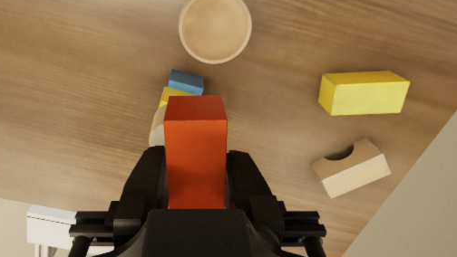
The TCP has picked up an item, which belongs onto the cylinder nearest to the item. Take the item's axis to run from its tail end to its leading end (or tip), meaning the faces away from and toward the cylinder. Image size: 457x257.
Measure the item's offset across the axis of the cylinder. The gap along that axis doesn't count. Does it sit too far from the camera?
No.

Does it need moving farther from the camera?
Yes.

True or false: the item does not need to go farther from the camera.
False

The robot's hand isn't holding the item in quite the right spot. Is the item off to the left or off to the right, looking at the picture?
It's off to the right.
